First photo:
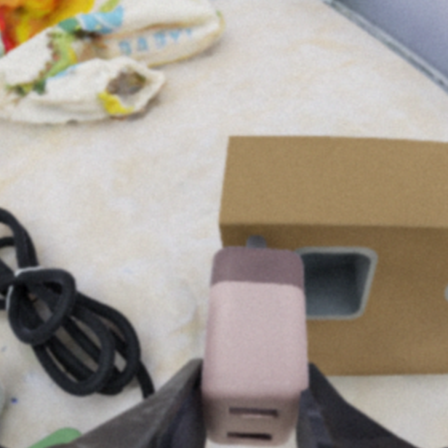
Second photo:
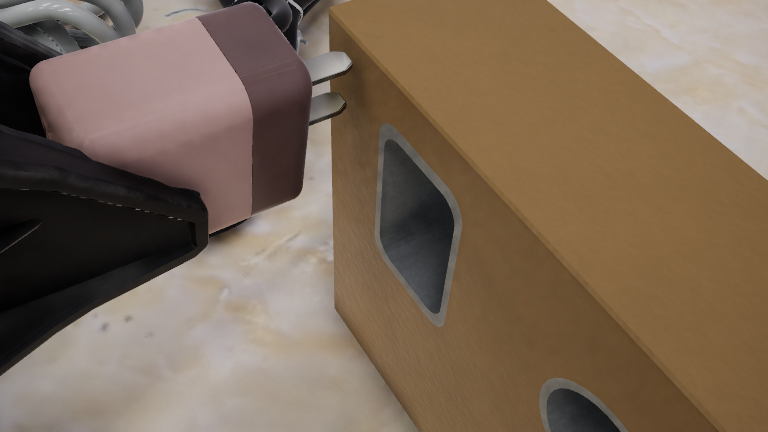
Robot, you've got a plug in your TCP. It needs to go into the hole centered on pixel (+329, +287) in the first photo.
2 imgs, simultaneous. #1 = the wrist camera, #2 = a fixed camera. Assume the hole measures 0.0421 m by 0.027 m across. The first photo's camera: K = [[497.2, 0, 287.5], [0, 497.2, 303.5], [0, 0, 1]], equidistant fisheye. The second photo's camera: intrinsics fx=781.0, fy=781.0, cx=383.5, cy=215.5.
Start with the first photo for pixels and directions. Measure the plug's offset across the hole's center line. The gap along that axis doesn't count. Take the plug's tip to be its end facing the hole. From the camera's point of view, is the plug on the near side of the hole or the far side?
The near side.

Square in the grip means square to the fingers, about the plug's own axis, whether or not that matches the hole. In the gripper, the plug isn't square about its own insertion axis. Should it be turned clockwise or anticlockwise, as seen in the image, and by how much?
anticlockwise, 5°

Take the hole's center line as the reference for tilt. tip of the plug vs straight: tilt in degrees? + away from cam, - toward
+3°

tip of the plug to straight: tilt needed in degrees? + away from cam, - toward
-3°

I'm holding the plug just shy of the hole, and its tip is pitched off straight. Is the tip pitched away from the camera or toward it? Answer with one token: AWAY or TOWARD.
AWAY

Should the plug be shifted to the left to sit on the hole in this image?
No

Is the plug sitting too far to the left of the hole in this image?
Yes

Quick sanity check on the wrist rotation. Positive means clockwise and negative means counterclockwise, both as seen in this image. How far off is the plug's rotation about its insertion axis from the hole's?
7°
